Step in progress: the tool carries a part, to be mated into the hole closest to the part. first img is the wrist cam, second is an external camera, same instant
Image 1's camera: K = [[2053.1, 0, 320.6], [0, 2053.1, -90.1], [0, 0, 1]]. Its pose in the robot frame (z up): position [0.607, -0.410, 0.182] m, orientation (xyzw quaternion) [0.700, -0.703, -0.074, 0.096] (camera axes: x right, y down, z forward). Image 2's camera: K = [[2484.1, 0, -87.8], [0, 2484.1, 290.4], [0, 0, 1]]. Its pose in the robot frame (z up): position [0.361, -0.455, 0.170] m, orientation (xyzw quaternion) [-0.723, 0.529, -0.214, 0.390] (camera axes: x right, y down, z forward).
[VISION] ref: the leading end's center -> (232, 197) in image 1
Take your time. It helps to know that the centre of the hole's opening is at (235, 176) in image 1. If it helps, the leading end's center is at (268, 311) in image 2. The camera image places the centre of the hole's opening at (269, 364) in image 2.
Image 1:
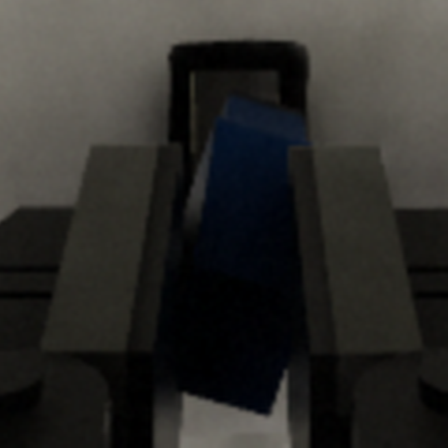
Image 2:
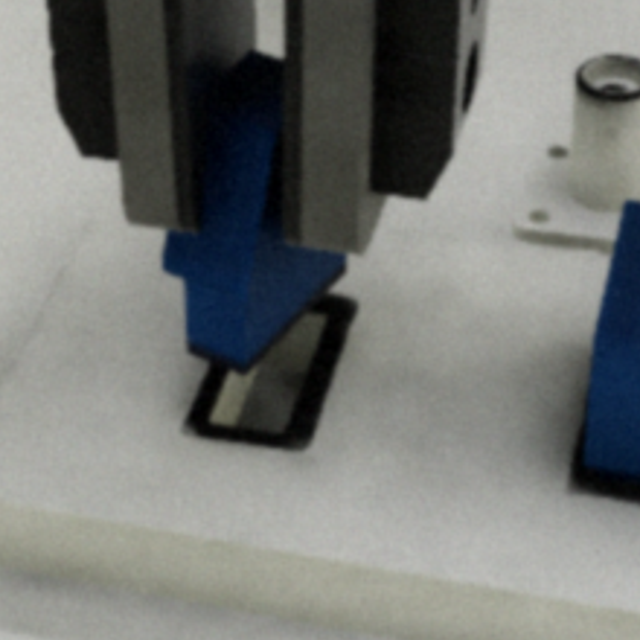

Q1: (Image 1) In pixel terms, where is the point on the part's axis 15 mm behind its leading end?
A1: (232, 276)
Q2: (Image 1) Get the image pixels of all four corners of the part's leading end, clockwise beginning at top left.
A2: (228, 88), (303, 111), (236, 303), (163, 282)
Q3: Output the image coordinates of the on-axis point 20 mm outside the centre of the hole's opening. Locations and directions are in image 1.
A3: (233, 271)
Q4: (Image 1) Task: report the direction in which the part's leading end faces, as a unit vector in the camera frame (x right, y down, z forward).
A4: [-0.04, -0.27, 0.96]
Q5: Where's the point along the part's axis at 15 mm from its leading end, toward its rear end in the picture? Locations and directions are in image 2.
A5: (265, 185)
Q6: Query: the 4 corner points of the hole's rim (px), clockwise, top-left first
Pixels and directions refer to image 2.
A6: (256, 298), (331, 309), (284, 434), (205, 422)
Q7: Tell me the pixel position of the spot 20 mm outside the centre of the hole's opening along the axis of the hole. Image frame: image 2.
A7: (266, 196)
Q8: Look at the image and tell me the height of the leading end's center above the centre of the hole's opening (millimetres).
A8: 6.2
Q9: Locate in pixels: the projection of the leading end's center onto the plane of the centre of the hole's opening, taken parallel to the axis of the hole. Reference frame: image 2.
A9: (269, 361)
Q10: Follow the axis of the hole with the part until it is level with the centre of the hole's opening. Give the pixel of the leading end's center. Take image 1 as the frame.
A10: (233, 170)
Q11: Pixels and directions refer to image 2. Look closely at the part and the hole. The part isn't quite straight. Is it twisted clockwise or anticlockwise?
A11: clockwise
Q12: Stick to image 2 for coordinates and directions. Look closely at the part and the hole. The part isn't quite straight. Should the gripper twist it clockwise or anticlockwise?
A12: anticlockwise
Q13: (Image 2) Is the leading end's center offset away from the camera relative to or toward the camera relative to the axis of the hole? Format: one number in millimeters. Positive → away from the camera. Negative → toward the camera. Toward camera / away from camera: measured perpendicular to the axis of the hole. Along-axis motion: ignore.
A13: 0.5
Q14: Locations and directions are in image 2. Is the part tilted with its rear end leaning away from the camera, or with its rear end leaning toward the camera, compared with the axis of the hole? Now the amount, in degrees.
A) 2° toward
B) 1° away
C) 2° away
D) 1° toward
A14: A
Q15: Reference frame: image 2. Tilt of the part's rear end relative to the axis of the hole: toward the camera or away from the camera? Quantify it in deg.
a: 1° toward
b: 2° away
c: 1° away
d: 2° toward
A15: d
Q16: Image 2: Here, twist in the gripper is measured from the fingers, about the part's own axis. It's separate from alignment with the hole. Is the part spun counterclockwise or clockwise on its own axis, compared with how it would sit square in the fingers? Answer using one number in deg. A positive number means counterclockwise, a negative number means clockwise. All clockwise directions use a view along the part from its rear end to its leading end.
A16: -18
